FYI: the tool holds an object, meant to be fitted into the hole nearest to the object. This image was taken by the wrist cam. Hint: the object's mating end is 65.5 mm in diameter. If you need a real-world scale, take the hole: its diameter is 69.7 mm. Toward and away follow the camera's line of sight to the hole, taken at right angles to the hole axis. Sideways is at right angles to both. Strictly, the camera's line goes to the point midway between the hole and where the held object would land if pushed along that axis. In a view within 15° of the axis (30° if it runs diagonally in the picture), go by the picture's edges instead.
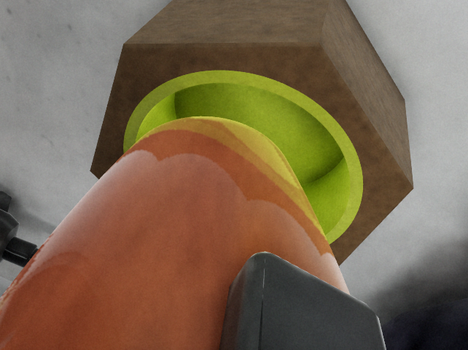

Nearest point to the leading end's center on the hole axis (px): (230, 203)
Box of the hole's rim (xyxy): [134, 82, 350, 254]
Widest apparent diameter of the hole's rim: 222 px
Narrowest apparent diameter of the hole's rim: 163 px
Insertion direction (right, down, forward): [0.18, -0.57, 0.80]
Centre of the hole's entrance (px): (239, 180)
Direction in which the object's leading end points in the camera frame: [-0.02, -0.59, 0.81]
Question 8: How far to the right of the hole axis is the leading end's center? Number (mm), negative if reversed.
-7.8
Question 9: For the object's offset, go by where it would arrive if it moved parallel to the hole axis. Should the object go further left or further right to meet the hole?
right
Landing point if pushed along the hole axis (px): (219, 162)
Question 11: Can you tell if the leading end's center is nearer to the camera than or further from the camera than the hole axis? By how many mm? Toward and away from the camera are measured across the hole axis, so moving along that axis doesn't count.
3.9 mm nearer
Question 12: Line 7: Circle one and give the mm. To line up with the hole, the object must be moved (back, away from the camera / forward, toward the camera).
Back, away from the camera, 3.9 mm
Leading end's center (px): (209, 184)
